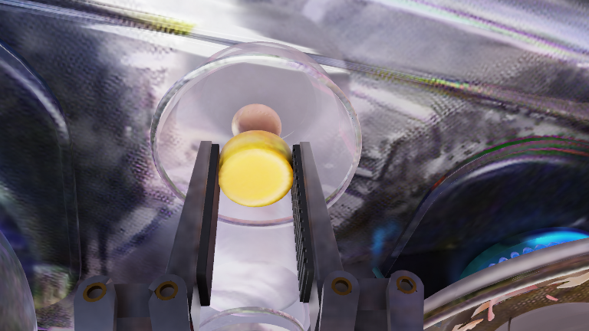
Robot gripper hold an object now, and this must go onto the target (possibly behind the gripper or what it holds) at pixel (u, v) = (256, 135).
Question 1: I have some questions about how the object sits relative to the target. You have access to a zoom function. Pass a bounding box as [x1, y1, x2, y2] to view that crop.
[200, 110, 330, 240]
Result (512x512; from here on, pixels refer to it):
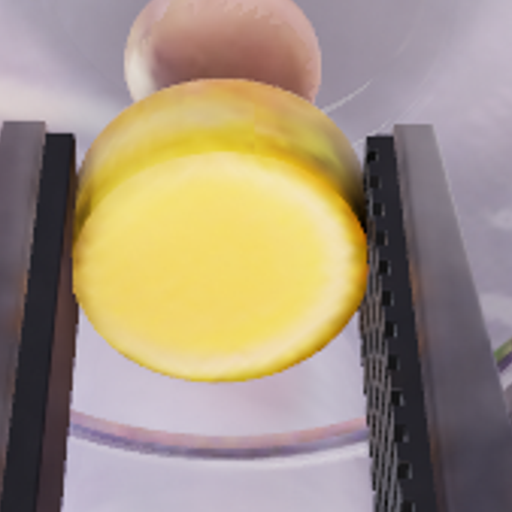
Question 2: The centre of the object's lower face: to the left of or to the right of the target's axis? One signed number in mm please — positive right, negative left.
0.0
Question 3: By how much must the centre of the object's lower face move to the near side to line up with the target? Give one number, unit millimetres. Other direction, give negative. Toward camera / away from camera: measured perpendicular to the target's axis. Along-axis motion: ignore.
-0.3
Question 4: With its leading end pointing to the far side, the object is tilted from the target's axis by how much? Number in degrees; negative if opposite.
3
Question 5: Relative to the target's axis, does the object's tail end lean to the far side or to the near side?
Near side
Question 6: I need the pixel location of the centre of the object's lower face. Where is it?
(221, 195)
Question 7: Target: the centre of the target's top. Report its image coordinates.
(224, 100)
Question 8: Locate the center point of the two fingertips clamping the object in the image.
(220, 205)
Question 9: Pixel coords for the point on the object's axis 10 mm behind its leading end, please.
(219, 249)
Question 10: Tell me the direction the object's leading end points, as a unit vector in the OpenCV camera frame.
[-0.06, -0.58, 0.81]
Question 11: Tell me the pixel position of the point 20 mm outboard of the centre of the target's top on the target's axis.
(220, 201)
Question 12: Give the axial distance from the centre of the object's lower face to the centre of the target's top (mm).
19.4 mm
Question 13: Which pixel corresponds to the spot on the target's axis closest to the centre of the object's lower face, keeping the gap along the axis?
(221, 197)
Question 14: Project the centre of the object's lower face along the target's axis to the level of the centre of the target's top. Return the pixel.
(224, 98)
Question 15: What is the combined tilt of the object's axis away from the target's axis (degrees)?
3 degrees
